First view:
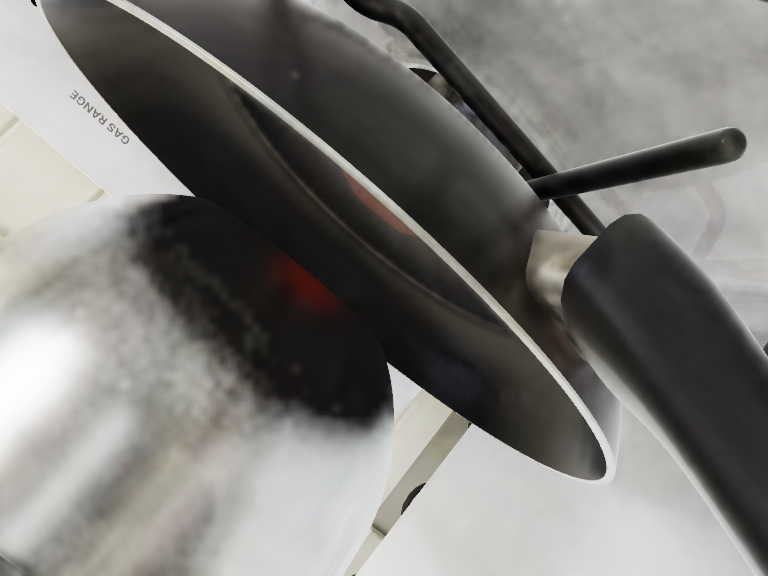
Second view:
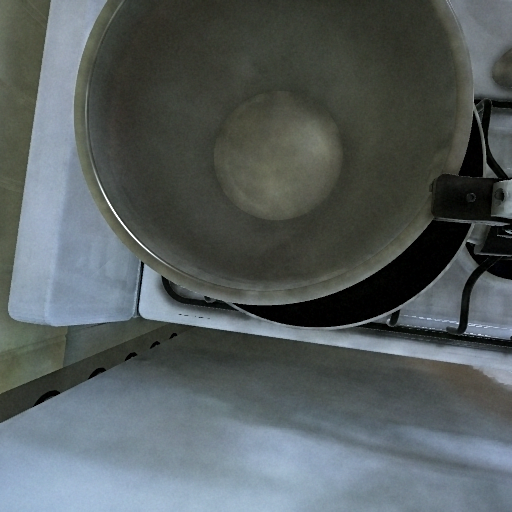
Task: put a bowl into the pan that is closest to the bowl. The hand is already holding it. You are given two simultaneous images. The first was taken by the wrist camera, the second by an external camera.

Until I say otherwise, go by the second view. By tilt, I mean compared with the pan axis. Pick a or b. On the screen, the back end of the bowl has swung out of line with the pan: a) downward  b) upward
a

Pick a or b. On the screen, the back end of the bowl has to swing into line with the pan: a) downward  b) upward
b

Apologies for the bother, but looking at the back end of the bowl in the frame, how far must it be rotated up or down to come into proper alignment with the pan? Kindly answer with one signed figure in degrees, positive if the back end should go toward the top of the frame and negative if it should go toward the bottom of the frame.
+2°

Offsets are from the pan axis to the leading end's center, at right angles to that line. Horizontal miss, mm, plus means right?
-29.9 mm

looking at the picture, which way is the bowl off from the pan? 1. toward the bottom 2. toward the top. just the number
2
